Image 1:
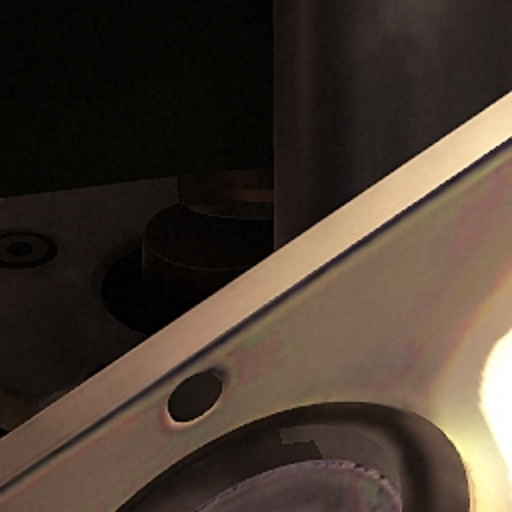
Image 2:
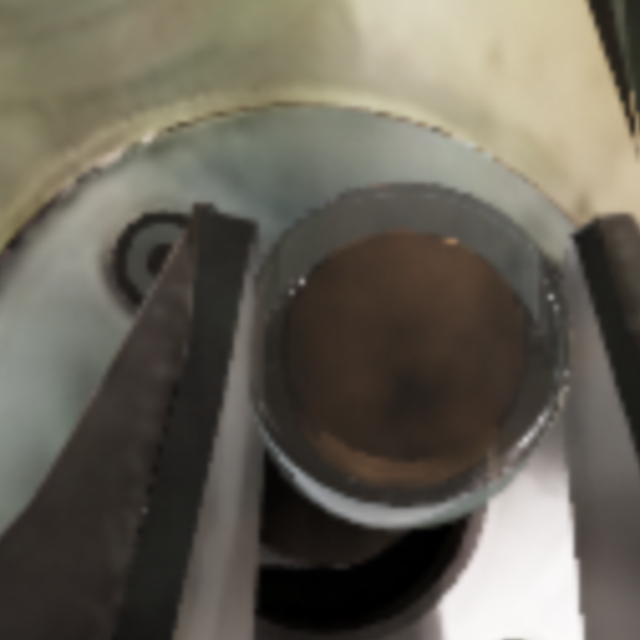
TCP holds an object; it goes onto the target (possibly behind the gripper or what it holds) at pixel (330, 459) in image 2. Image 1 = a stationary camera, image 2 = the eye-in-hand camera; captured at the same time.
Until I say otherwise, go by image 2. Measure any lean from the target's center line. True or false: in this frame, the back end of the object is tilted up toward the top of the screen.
True

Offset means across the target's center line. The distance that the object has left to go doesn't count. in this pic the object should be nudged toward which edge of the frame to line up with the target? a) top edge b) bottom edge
b

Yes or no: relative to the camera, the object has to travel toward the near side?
Yes

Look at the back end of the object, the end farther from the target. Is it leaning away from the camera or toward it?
Toward it

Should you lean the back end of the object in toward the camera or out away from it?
away

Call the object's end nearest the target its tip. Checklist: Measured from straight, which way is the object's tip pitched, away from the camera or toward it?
The tip is pitched 13° away from the camera.
